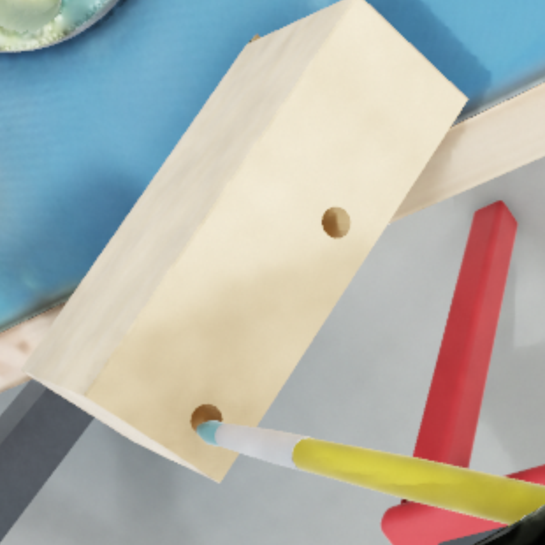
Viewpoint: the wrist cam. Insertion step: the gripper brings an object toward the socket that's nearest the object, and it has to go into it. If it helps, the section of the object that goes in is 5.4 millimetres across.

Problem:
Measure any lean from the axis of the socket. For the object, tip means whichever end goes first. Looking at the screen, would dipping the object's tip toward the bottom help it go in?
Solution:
No

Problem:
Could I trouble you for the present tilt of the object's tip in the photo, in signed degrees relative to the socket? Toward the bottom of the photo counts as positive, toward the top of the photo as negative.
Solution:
+3°

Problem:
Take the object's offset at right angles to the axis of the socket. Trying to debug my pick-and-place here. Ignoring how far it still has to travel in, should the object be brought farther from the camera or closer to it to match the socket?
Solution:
Farther

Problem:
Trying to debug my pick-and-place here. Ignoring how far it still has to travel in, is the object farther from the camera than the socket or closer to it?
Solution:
Closer

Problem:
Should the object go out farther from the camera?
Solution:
Yes

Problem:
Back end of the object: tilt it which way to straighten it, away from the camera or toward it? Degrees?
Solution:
Toward the camera, 3°

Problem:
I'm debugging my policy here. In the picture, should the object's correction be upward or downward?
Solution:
Upward
